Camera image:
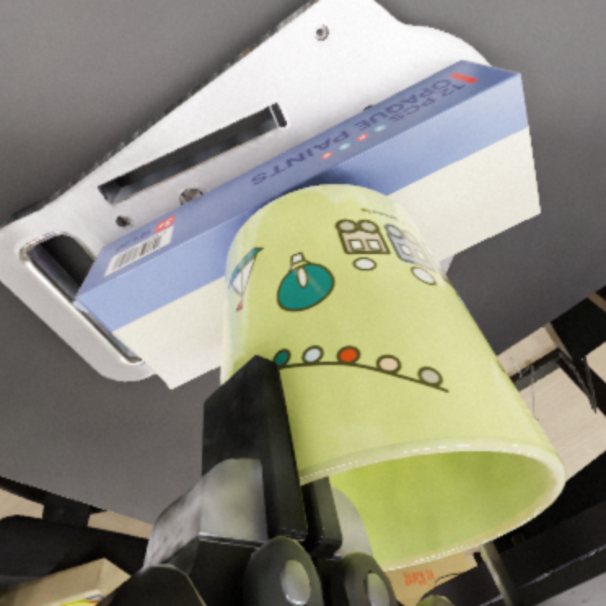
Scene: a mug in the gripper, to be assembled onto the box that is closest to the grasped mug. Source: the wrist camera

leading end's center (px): (323, 265)
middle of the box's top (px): (318, 254)
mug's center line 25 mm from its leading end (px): (334, 309)
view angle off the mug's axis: 44 degrees
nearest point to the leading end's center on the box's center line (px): (322, 265)
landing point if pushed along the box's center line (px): (319, 254)
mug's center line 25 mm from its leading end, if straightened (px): (337, 302)
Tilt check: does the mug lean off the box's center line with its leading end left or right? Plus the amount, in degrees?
right, 5 degrees
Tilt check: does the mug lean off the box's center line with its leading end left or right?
right
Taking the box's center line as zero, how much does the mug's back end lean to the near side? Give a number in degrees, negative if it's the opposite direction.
-7
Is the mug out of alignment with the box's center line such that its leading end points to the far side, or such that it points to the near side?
near side
